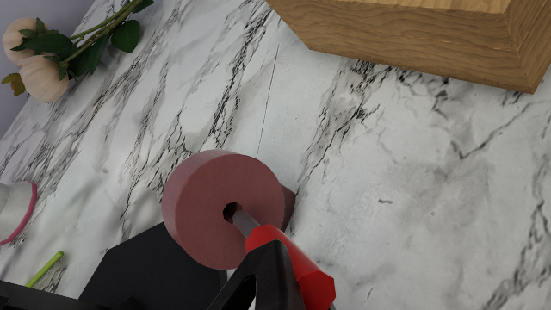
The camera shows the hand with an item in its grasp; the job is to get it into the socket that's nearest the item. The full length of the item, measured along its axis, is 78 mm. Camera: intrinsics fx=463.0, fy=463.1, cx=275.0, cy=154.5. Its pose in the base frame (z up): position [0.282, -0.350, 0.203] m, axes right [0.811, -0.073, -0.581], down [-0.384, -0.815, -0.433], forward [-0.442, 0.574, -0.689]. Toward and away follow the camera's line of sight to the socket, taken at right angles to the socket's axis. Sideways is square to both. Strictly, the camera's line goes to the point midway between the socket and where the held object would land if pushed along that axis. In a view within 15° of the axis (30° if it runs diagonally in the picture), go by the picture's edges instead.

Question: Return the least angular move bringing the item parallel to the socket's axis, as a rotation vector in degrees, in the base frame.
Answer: [0, 3, 7]

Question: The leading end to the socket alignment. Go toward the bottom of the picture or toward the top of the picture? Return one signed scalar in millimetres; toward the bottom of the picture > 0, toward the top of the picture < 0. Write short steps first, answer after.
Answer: Leading end at (237, 214), socket at (233, 212)
Gap along the axis ≈ 6.0 mm
Pushed straight in, it lands at (232, 211)
Its miss has a component of 0.5 px toward the top of the picture
Scale that way ≈ 2.22 px/mm
Offset = 0.5 / 2.22 = 0.2 mm
Final answer: 0.2

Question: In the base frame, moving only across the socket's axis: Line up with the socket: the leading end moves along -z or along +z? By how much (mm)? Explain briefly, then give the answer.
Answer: Move toward the bottom of the picture ≈ 0.2 mm, along [-0.66, -0.75, 0.02]
Move to the far side ≈ 0.5 mm, along [0.22, -0.21, -0.95]
z: 0.2 × 0.02 + 0.5 × -0.95 = -0.5 mm
Final answer: -z, 0.5 mm

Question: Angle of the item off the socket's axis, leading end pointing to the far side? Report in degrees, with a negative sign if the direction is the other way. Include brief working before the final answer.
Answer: If it were straight, the item would be seen about 26° from end-on
It's seen about 24° from end-on
Its back end leans 26 - 24 = 2° to the near side, so its leading end points to the far side
Final answer: 2

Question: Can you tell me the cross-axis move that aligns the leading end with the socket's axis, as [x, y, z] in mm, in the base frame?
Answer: [0.0, -0.3, -0.5]

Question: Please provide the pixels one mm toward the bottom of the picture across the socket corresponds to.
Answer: 2.2

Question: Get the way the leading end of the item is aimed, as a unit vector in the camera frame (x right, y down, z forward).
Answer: [-0.36, -0.19, 0.92]

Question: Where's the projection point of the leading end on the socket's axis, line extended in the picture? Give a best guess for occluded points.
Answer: (238, 215)

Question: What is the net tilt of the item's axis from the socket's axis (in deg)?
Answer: 8°
